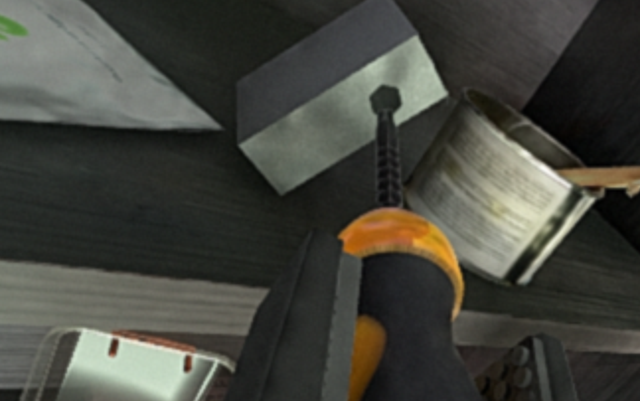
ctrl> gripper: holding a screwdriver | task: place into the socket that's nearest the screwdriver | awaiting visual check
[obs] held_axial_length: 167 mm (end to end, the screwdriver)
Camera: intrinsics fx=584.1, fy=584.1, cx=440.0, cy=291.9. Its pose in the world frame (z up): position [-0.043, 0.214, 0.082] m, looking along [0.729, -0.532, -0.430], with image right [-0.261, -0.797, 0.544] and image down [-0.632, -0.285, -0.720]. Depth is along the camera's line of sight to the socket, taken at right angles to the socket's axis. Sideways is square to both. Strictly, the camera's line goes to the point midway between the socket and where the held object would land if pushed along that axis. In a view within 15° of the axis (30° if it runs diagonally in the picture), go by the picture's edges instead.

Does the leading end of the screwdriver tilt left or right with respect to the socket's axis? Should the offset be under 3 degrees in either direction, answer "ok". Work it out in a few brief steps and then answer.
Leading end at (385, 110)
50 mm back along its center line: (389, 208)
If it were straight, that would be at (429, 202)
The difference has a component of 38.7 px left
At about 4.56 px/mm, that's 38.7 / 4.56 = 8.5 mm
Its back end leans asin(8.5 / 50) = 10° that way, so its leading end points right
=> Right
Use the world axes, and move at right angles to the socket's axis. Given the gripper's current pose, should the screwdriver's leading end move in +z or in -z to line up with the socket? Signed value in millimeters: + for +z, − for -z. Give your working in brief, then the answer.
Move right ≈ 1.1 mm, along [0.00, -0.56, 0.83]
Move away from the camera ≈ -0.3 mm, along [0.00, -0.83, -0.56]
z: 1.1 × 0.83 + -0.3 × -0.56 = 1.1 mm
=> 1.1
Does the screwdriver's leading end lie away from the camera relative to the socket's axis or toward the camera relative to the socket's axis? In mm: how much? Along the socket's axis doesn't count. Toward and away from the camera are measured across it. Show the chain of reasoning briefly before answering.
Leading end at (385, 110), socket at (385, 101)
Gap along the axis ≈ 4.3 mm
Pushed straight in, it lands at (382, 103)
Its miss has a component of 1.1 px away from the camera
Scale that way ≈ 3.33 px/mm
Offset = 1.1 / 3.33 = 0.3 mm
=> Away, 0.3 mm
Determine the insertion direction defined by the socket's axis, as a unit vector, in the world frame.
[1.00, 0.00, 0.00]
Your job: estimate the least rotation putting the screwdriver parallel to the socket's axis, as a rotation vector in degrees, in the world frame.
[0, 6, 8]
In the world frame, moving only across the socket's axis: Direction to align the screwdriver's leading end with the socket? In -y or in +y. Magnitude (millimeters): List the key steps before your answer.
Move right ≈ 1.1 mm, along [0.00, -0.56, 0.83]
Move away from the camera ≈ -0.3 mm, along [0.00, -0.83, -0.56]
y: 1.1 × -0.56 + -0.3 × -0.83 = -0.4 mm
=> -y, 0.4 mm
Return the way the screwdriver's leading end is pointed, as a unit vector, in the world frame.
[0.98, -0.14, 0.11]
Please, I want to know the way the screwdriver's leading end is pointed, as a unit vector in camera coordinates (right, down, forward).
[-0.08, -0.66, 0.74]
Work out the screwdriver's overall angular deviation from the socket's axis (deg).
10 degrees
